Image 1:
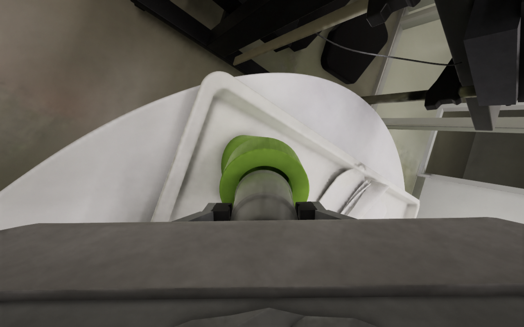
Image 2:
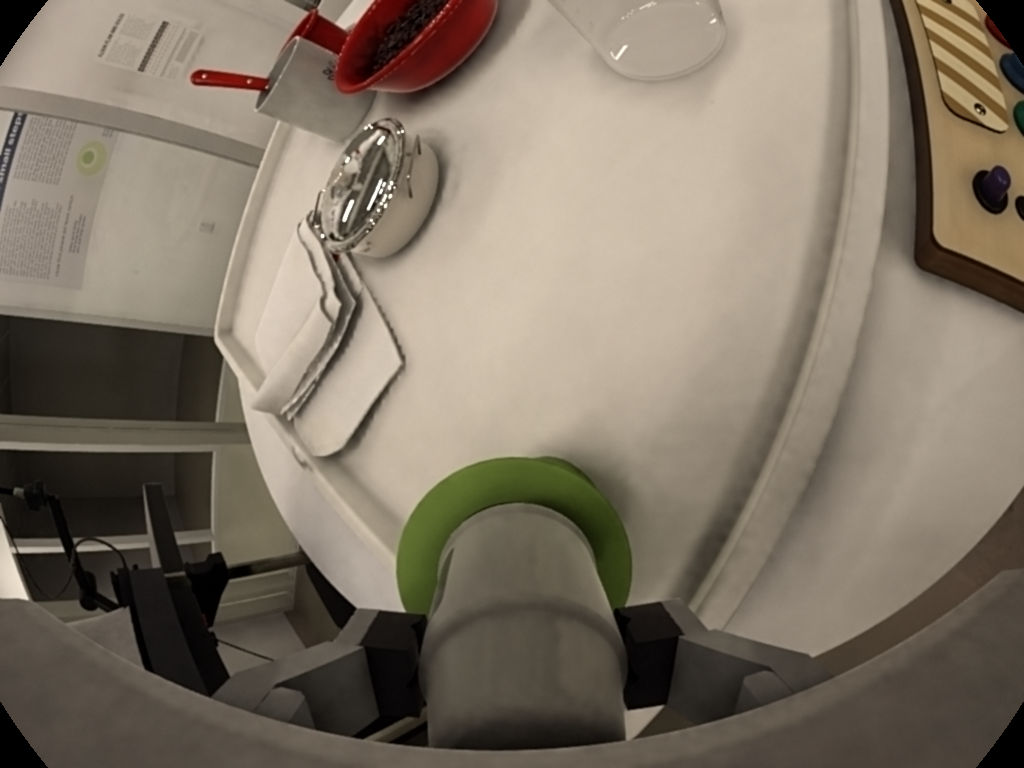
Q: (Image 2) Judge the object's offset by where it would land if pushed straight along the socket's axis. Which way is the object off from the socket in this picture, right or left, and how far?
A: Right, 0.8 mm

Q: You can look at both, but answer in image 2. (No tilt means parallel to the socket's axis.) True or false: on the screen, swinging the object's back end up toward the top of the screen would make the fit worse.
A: False

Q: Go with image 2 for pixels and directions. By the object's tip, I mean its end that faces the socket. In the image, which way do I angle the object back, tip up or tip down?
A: Tip down

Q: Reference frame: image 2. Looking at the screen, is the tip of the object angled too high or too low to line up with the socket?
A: Too high

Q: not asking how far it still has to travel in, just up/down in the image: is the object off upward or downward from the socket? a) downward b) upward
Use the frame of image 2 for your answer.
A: b

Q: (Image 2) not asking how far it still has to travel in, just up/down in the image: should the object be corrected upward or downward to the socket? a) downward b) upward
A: a
